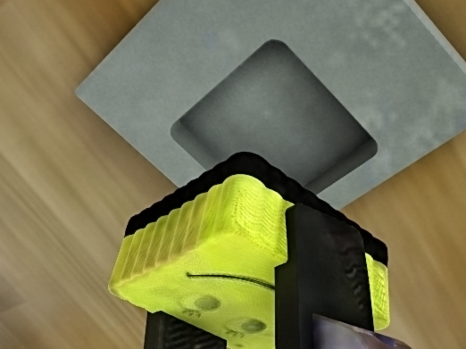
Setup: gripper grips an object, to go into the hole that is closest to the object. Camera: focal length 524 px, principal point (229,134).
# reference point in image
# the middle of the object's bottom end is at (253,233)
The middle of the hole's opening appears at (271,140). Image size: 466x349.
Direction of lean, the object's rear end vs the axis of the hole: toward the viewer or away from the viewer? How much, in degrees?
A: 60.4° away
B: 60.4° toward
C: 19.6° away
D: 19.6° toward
C
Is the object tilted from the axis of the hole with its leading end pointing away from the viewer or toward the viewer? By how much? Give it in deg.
19.6° toward
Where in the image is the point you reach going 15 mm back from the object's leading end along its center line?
(246,287)
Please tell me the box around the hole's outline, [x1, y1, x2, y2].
[164, 33, 384, 227]
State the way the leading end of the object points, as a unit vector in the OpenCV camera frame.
[0.16, -0.74, 0.65]
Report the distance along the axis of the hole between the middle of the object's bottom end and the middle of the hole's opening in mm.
52.6 mm
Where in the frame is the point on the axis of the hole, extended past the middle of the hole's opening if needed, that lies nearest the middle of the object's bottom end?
(253,236)
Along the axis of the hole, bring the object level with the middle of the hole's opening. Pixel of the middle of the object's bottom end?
(271,137)
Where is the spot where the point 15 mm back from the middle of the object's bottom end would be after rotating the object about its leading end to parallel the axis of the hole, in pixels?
(246,274)
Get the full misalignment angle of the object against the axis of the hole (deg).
19.7
